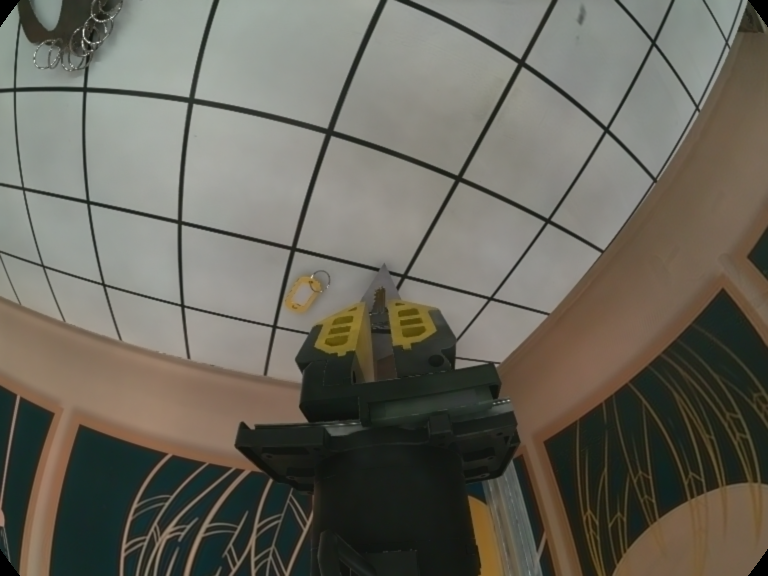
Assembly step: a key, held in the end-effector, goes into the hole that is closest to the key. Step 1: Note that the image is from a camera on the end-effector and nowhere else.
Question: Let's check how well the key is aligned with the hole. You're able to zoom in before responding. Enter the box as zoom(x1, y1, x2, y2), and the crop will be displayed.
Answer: zoom(310, 220, 460, 370)
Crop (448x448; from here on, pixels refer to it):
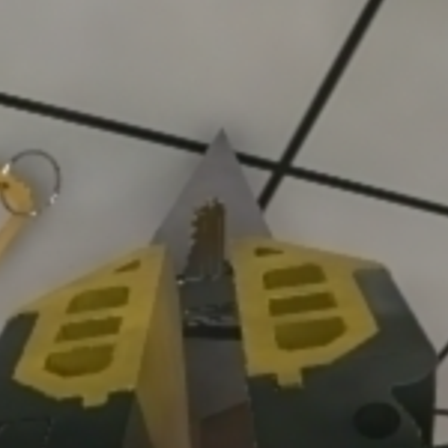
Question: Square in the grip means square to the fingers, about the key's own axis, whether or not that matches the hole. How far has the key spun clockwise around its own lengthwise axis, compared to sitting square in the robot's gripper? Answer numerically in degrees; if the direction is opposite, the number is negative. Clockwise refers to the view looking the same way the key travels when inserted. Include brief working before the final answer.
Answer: Across its leading end, its midline runs from [162, 327] to [252, 312]
Square in the fingers, that would run from [161, 323] to [252, 316]
So it's rolled about 5° anticlockwise
So: -5
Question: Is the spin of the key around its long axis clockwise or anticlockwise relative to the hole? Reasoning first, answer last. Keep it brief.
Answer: Across its leading end, its midline runs from [162, 327] to [252, 312]
Matched to the hole, that would run from [161, 317] to [252, 322]
So it's rolled about 14° anticlockwise
So: Anticlockwise
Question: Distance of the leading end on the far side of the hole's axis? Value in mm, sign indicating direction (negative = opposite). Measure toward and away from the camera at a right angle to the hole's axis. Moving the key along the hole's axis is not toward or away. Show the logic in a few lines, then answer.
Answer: Leading end at [207, 320], hole at [207, 332]
Gap along the axis ≈ 4.7 mm
Pushed straight in, it lands at [207, 333]
Its miss has a component of 1.6 px nearer to the camera
Scale that way ≈ 3.38 px/mm
Offset = 1.6 / 3.38 = 0.5 mm
So: -0.5
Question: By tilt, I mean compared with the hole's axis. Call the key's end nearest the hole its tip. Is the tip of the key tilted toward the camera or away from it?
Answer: away
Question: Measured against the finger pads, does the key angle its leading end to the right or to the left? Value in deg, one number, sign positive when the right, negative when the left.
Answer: -6
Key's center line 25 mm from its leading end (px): [206, 269]
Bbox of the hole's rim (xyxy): [147, 322, 266, 341]
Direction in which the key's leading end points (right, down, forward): [-0.01, 0.51, 0.86]
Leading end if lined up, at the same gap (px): [207, 318]
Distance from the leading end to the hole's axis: 0.5 mm
